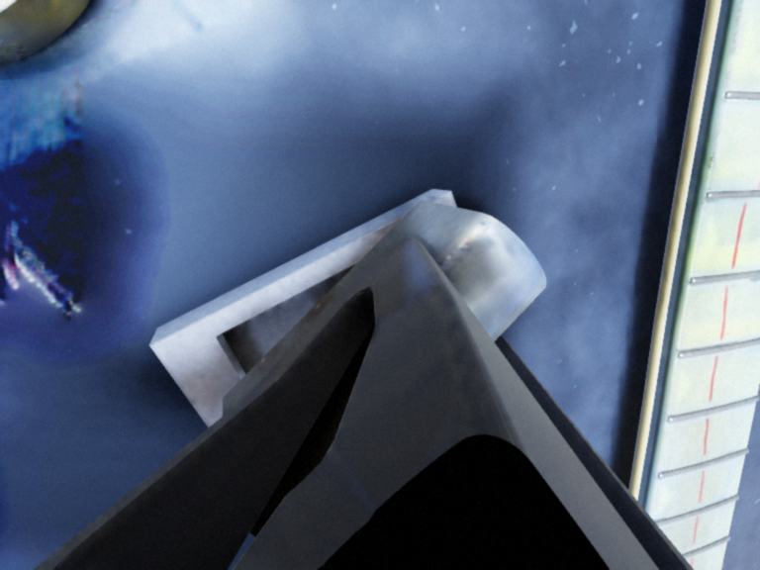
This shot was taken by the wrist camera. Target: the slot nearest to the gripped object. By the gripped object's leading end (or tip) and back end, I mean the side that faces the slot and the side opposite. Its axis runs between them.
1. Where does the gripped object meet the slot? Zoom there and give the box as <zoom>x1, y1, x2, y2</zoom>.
<zoom>160, 110, 550, 500</zoom>
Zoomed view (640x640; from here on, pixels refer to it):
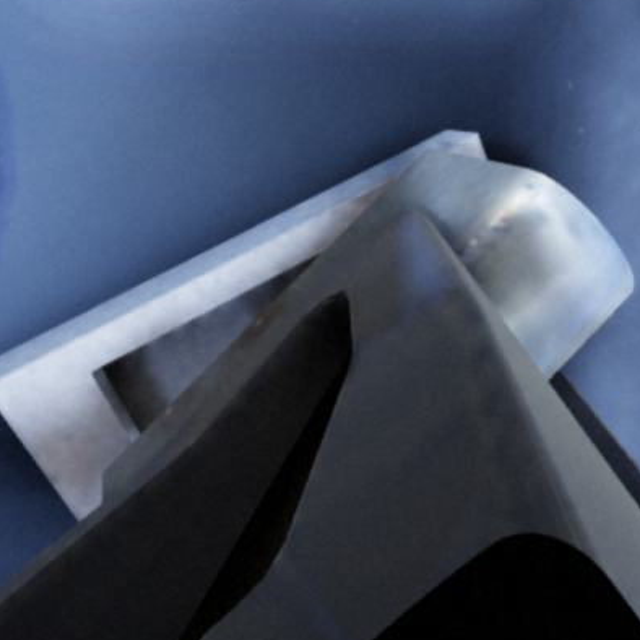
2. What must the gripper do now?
Twist the gripped object 18° clockwise, as seen from its back end. Shift the gripped object 2 mm right and 6 mm toward the bottom of the picture. Then push it straight in.
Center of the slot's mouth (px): (285,334)
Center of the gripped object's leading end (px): (311,353)
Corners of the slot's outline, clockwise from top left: (86,374), (418,201), (457,298), (148,470)
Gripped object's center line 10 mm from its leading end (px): (330,379)
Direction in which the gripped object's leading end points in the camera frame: [-0.31, -0.26, 0.92]
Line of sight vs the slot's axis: 22°
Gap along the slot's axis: 26 mm
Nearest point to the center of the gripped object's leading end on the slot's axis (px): (324,389)
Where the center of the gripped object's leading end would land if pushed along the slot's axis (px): (275,304)
